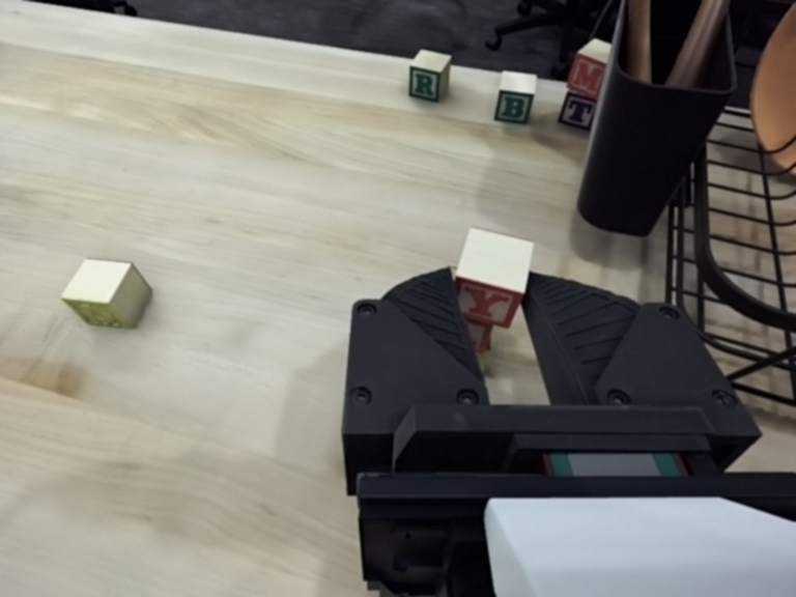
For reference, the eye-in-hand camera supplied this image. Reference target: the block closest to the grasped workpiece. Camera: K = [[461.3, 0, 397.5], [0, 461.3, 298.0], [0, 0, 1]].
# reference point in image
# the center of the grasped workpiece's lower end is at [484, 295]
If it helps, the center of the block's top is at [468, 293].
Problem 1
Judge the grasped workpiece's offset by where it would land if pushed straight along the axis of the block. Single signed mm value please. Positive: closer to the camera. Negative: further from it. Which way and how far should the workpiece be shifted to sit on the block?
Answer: -2.0

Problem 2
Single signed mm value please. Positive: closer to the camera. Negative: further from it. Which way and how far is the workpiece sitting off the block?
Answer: 2.0

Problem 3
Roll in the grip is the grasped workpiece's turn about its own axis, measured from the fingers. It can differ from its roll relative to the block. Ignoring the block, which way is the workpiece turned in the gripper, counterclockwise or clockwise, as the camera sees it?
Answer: It's turned clockwise in the gripper.

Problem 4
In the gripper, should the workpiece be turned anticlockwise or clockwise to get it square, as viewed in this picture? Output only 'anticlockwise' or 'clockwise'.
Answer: anticlockwise

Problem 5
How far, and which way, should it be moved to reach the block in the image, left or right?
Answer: 7.4 mm left
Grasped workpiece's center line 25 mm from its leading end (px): [494, 263]
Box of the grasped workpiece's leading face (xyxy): [447, 265, 518, 329]
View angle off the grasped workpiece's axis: 36°
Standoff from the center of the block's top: 4.2 mm
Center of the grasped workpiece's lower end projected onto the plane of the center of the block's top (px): [482, 300]
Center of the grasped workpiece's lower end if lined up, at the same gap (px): [470, 289]
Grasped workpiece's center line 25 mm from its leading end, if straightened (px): [493, 263]
